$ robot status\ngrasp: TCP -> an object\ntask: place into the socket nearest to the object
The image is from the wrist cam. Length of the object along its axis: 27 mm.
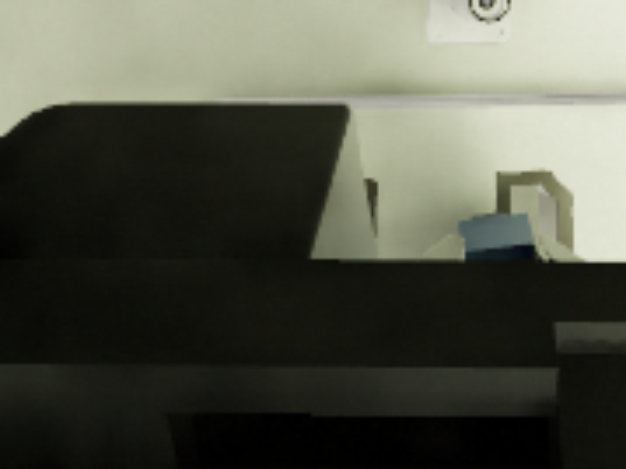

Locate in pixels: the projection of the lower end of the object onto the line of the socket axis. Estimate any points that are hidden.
(542, 241)
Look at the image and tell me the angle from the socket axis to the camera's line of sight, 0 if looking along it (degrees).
23.7
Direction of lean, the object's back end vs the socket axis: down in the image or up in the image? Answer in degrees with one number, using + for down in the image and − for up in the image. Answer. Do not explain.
2.5
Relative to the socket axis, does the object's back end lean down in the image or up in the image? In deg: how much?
2.5° down
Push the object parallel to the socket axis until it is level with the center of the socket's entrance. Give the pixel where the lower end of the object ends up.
(490, 252)
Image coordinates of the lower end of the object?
(497, 259)
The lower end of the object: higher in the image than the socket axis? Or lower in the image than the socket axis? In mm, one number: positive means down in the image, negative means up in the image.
3
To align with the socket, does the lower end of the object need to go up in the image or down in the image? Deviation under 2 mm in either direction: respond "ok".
Up
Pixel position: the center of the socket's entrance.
(534, 234)
